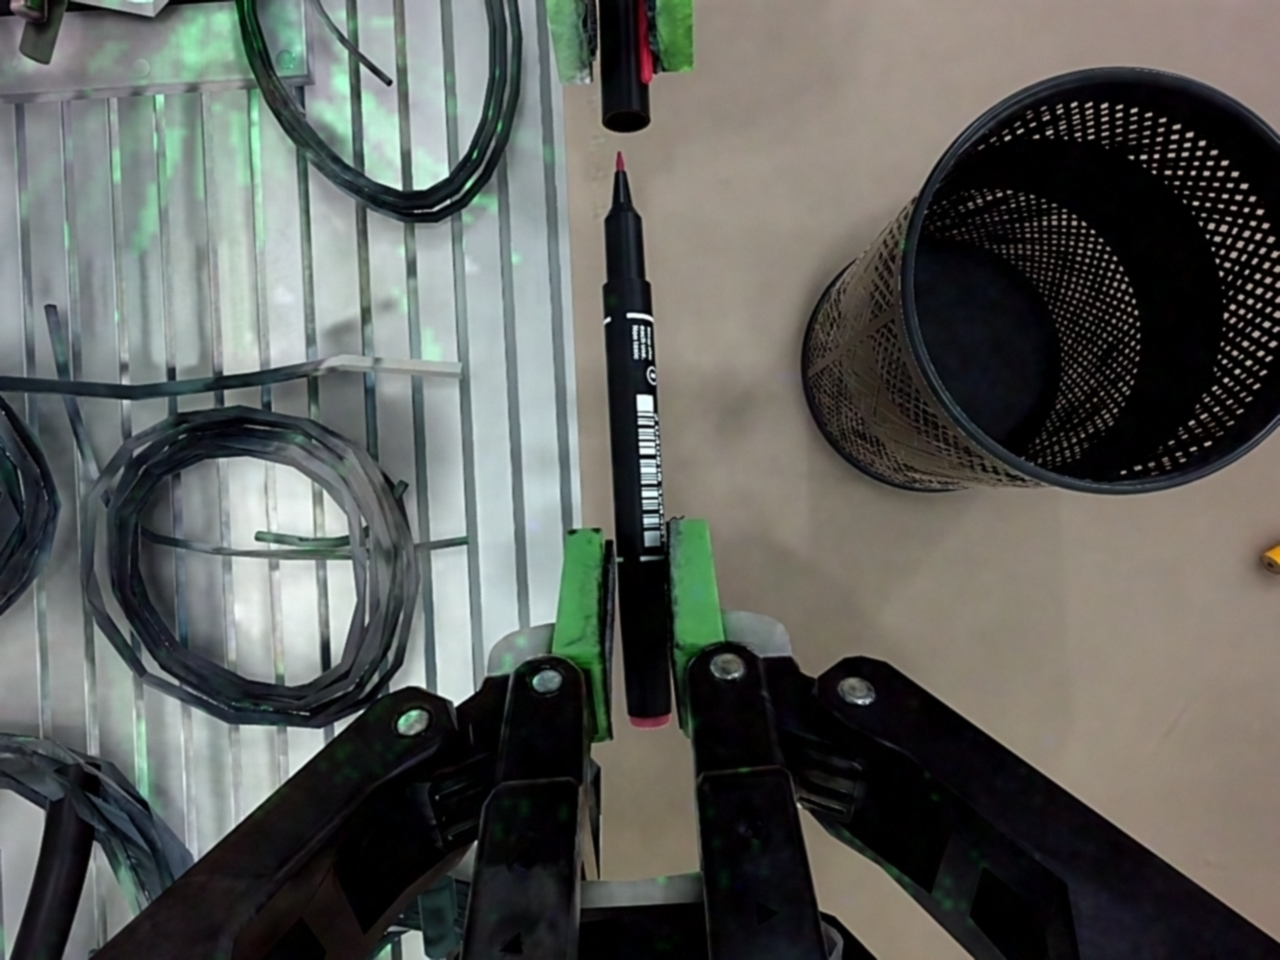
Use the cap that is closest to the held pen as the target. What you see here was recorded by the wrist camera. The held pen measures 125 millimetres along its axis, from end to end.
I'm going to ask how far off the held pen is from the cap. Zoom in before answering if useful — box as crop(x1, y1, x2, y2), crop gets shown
crop(550, 70, 750, 270)
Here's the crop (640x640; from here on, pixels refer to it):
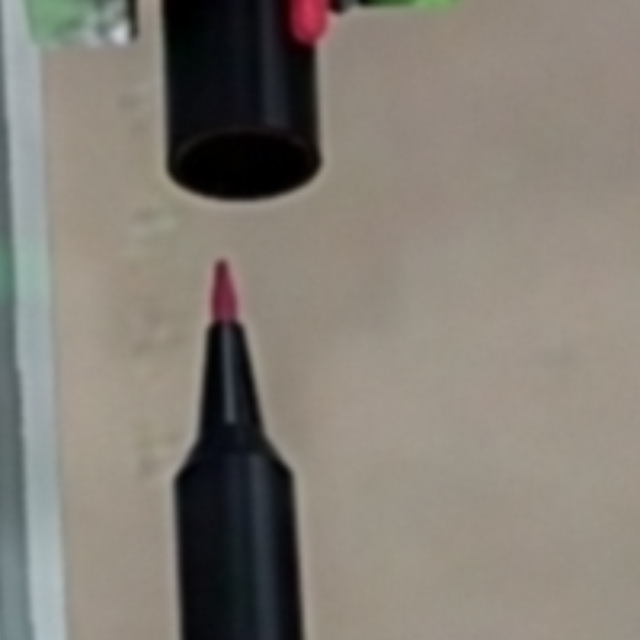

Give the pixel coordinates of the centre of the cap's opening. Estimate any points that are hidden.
[243, 165]

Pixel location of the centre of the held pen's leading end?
[221, 260]

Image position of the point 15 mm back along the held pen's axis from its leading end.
[233, 467]

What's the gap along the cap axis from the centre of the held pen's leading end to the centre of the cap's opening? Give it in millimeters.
6 mm

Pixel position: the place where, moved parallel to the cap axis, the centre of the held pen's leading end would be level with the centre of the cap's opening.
[218, 179]

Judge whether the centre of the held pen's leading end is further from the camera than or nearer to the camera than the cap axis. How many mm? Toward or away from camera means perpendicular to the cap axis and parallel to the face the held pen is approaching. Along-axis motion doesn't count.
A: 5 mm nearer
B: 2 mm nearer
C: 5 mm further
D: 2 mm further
D

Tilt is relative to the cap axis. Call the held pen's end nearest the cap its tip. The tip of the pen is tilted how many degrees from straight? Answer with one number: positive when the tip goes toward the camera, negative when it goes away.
-5.0°

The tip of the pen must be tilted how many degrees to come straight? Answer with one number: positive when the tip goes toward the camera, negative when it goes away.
+5.0°

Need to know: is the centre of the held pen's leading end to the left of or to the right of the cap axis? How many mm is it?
2 mm left

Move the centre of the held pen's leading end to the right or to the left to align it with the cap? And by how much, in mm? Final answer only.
2 mm right
